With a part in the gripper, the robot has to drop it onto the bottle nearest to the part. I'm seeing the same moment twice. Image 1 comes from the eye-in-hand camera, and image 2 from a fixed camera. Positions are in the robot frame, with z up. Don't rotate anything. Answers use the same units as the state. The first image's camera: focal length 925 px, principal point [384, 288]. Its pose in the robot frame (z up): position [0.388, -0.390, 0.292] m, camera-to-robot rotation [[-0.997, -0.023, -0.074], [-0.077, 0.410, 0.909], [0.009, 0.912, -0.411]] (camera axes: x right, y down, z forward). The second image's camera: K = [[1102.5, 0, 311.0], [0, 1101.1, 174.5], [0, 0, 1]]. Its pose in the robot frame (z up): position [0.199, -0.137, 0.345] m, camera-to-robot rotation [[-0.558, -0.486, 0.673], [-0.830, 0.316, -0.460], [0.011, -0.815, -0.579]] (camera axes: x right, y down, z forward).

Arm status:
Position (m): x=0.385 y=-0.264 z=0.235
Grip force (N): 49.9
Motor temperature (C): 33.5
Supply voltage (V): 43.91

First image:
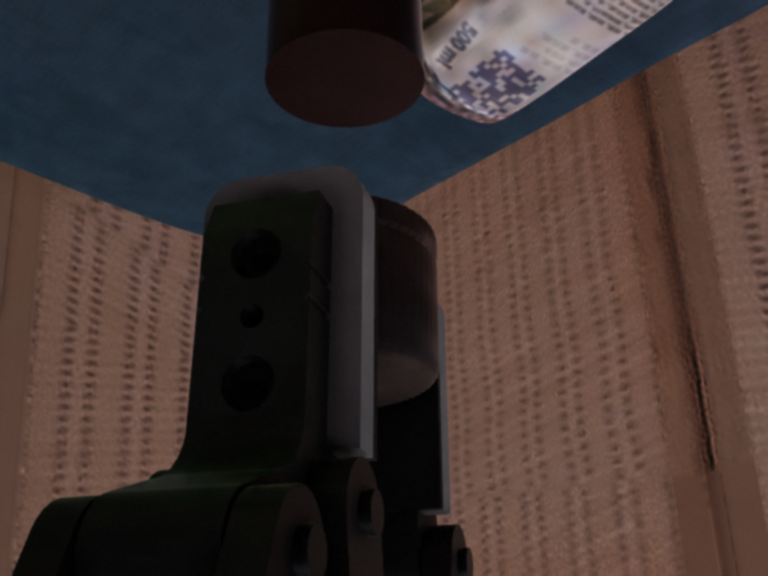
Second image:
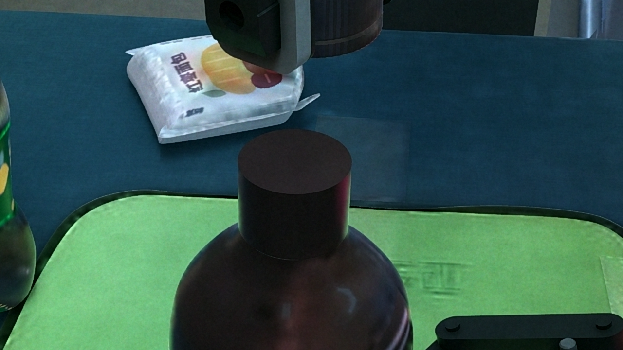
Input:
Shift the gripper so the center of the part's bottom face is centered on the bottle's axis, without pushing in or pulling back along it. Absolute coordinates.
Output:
x=0.383 y=-0.258 z=0.235

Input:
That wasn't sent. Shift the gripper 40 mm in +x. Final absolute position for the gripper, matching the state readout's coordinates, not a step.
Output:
x=0.425 y=-0.264 z=0.235
